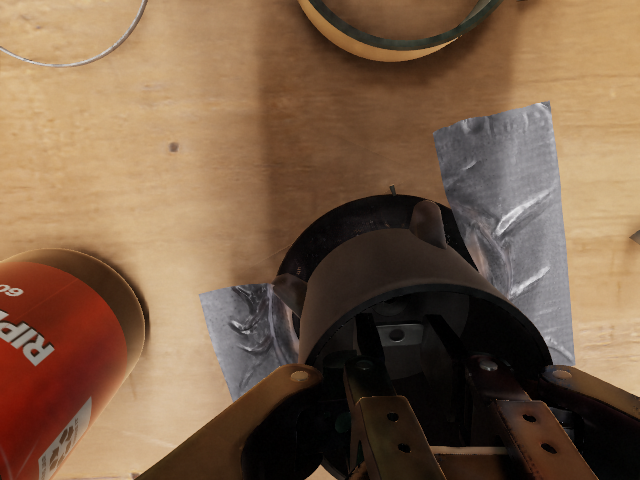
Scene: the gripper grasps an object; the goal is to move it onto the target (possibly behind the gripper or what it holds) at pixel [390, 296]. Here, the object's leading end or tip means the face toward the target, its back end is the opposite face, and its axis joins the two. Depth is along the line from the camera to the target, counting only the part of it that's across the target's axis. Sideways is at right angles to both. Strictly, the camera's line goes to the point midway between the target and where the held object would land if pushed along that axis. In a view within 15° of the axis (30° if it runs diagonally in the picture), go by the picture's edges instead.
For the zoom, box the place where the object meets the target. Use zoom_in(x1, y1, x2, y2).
zoom_in(330, 230, 450, 350)
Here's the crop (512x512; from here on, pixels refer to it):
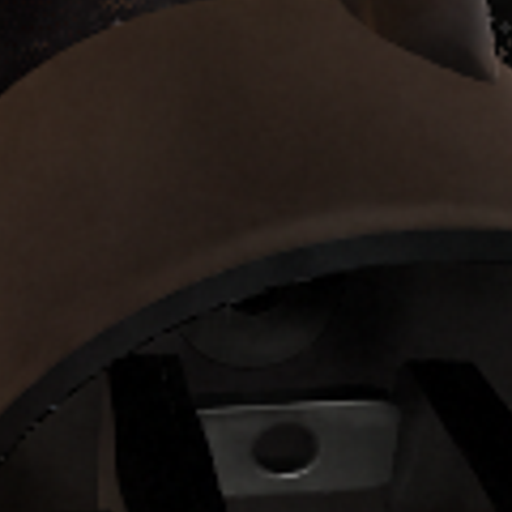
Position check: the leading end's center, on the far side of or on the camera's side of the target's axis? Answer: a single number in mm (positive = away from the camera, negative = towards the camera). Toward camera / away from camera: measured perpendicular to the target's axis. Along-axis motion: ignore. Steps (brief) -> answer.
Leading end at (279, 432), target at (256, 281)
Gap along the axis ≈ 21.0 mm
Pushed straight on, it lands at (241, 337)
Its miss has a component of 46.5 px away from the camera
Scale that way ≈ 8.9 px/mm
Offset = 46.5 / 8.9 = 5.2 mm
Final answer: +5.2
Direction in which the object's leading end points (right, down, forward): [0.00, -0.36, 0.93]
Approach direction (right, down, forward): [-0.01, -0.26, 0.97]
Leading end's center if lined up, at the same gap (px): (296, 370)
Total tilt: 6 degrees
